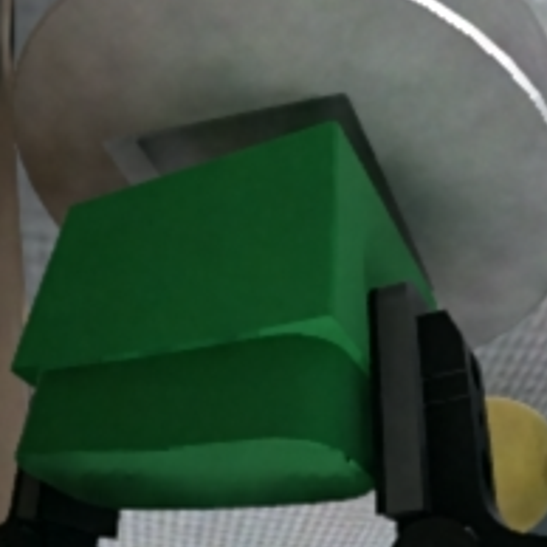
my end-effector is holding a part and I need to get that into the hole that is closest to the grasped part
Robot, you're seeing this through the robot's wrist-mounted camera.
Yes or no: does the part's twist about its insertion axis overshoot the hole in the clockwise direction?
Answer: No
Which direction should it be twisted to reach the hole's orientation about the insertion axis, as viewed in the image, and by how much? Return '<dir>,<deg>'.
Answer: clockwise,2
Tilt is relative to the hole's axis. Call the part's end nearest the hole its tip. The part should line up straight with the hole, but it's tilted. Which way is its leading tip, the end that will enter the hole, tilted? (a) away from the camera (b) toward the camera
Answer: a
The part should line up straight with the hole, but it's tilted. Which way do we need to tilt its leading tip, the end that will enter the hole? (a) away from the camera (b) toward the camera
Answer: b
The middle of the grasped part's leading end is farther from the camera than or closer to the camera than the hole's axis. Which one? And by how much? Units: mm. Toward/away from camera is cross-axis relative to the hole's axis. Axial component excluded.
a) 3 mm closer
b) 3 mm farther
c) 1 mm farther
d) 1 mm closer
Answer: a
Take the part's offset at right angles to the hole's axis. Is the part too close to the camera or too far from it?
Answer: Too close
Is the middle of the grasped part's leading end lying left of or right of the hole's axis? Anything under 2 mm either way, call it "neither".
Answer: neither
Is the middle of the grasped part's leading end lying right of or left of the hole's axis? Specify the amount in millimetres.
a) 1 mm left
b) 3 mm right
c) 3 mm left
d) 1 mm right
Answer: d
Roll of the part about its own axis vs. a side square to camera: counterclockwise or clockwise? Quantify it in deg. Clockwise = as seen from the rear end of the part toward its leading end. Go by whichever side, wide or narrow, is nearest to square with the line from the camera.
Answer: 32 degrees counterclockwise
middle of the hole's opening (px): x=270, y=220
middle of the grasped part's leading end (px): x=261, y=262
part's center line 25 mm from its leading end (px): x=249, y=361
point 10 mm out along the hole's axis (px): x=259, y=253
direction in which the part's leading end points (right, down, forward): [0.08, -0.65, 0.75]
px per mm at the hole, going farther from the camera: 2.6
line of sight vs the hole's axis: 52 degrees
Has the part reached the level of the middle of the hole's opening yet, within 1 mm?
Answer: no
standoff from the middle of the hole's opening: 15 mm
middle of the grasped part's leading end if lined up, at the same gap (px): x=253, y=268
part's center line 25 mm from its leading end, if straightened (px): x=225, y=359
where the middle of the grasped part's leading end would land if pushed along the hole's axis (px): x=278, y=213
